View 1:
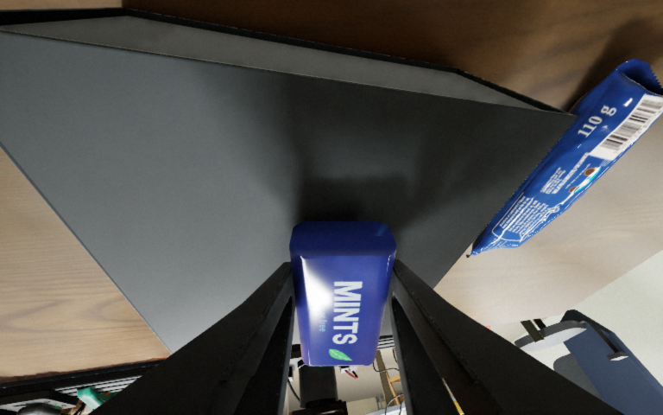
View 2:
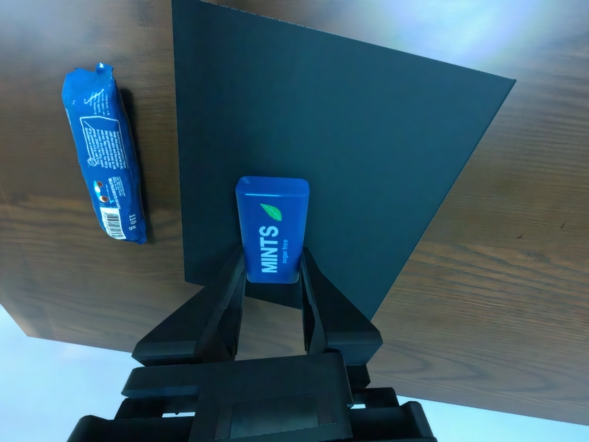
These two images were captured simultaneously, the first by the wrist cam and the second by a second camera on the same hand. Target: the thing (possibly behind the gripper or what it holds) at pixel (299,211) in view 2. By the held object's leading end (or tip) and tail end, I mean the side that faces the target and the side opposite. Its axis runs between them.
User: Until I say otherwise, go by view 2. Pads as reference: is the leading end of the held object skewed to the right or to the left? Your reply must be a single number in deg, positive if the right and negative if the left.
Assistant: 1
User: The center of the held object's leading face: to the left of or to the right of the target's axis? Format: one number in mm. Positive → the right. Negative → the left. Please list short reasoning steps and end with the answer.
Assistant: Leading end at (274, 226), target at (299, 211)
Gap along the axis ≈ 10.3 mm
Pushed straight on, it lands at (277, 220)
Its miss has a component of 19.2 px to the left
Scale that way ≈ 1.33 px/mm
Offset = 19.2 / 1.33 = 14.4 mm
Final answer: -14.4
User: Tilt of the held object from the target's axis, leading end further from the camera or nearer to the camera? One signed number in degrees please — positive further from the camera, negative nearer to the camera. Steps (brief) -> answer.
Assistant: Leading end at (274, 226)
20 mm back along its center line: (272, 245)
If it were straight, that would be at (268, 240)
The difference has a component of 4.2 px further from the camera
At about 1.32 px/mm, that's 4.2 / 1.32 = 3.2 mm
Its tail end leans asin(3.2 / 20) = 9° that way, so its leading end points nearer to the camera
Final answer: -9
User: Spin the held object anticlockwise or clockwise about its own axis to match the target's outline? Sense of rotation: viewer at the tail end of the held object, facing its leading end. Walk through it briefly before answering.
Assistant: Across its leading end, its midline runs from (249, 225) to (299, 227)
Matched to the target, that would run from (249, 222) to (298, 229)
So it's rolled about 8° anticlockwise
Final answer: Clockwise
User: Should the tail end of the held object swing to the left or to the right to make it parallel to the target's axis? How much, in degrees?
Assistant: Left, 10°
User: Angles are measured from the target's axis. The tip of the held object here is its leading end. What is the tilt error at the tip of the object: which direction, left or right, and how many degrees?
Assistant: Left, 10°
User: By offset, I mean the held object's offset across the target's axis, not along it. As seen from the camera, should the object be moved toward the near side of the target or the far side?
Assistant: near
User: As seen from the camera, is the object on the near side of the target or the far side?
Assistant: far
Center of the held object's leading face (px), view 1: (339, 282)
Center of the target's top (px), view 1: (305, 278)
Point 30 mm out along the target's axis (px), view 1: (309, 335)
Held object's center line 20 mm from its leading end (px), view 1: (340, 319)
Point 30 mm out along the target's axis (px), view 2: (296, 231)
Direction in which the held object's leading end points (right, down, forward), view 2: [-0.02, -0.61, 0.79]
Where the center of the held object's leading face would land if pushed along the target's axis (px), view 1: (335, 265)
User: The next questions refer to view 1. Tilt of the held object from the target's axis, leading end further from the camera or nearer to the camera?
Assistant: Further
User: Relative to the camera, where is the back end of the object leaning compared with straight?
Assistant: Toward the camera
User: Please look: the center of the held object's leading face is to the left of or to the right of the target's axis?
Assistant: Right
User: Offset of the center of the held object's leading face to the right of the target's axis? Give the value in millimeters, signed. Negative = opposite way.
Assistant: 17.3
